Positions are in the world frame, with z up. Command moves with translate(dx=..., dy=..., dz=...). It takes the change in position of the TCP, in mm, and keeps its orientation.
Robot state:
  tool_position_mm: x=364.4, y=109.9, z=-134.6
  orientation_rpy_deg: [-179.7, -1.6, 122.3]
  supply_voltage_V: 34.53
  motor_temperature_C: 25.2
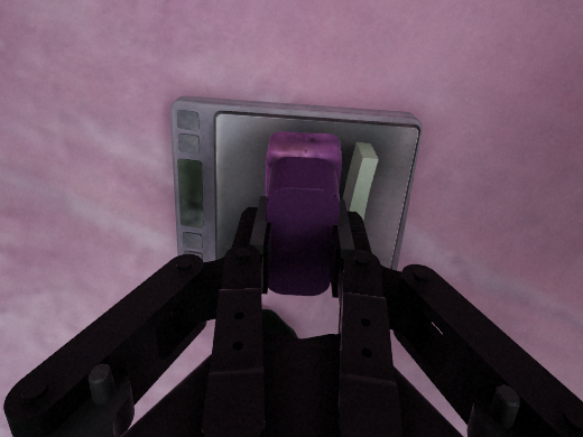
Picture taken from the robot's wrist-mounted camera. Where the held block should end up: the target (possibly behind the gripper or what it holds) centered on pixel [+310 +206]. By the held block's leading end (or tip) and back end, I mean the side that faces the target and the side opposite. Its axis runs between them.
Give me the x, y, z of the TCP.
x=364.4, y=109.9, z=-134.6

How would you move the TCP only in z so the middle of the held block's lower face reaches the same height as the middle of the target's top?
translate(dx=0.0, dy=0.0, dz=-7.8)

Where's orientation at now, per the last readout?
[-179.7, -1.6, 122.3]

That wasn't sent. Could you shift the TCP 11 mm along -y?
translate(dx=0.0, dy=-11.0, dz=0.0)
